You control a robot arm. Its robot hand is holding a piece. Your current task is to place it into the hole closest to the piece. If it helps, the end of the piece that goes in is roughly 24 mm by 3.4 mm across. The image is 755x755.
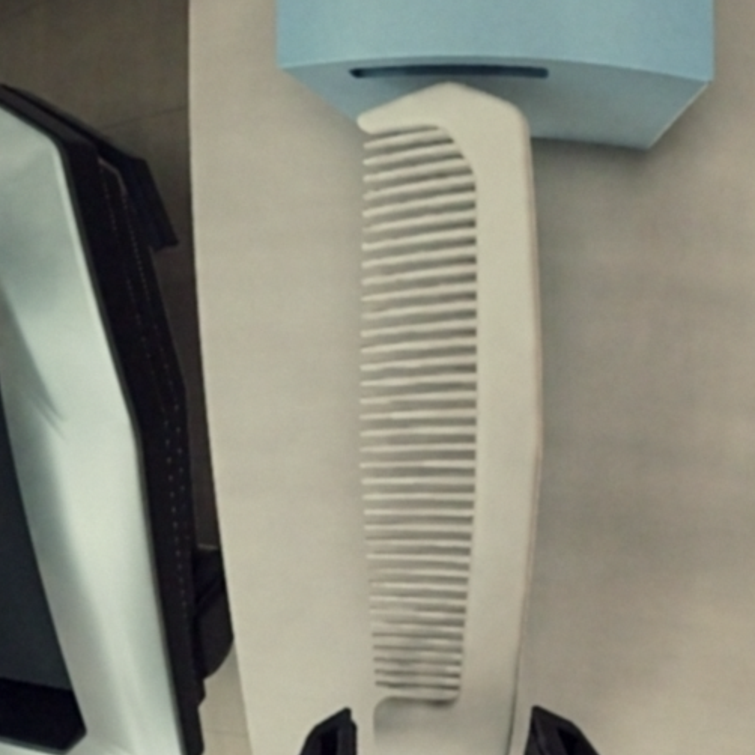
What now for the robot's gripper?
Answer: Turn the piece 8° clockwise, as seen from its back end. Then guide it straight in.
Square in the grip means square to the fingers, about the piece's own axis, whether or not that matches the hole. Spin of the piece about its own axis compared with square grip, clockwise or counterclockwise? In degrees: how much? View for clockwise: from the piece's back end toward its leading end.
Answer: Counterclockwise, 20°
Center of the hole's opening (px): (448, 69)
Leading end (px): (447, 83)
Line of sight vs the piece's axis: 74°
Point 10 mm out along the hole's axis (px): (447, 134)
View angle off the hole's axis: 72°
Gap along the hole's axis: 2.3 mm
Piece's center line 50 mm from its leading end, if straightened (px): (441, 422)
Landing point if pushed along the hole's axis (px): (447, 68)
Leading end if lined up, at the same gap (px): (448, 84)
